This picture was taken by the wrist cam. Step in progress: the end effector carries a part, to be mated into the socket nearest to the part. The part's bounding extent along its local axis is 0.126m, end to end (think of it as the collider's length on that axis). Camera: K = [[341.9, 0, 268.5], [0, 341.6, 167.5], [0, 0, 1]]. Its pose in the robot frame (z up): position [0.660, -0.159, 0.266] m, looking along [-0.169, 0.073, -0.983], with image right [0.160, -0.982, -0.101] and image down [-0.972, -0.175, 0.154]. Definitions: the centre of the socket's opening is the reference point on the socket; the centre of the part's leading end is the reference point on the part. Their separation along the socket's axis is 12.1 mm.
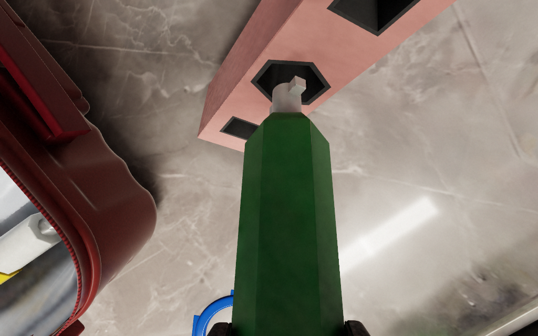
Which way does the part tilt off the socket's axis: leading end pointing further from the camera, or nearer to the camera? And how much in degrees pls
further, 9°

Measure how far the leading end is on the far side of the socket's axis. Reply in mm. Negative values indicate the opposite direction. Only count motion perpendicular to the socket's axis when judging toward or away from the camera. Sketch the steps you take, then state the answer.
Leading end at [286, 92], socket at [290, 84]
Gap along the axis ≈ 12.1 mm
Pushed straight in, it lands at [289, 69]
Its miss has a component of 14.7 px nearer to the camera
Scale that way ≈ 1.4 px/mm
Offset = 14.7 / 1.4 = 10.5 mm
Answer: -10.5

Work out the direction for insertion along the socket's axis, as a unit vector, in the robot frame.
[0.85, 0.08, -0.52]

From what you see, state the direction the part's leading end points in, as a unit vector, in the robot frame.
[0.74, 0.16, -0.65]

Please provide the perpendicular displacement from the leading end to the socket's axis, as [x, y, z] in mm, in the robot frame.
[-5.5, -1.0, -9.0]
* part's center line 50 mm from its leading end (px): [287, 199]
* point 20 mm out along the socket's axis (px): [286, 121]
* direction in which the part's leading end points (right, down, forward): [0.02, -0.85, 0.52]
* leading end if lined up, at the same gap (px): [287, 106]
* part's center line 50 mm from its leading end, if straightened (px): [273, 206]
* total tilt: 11°
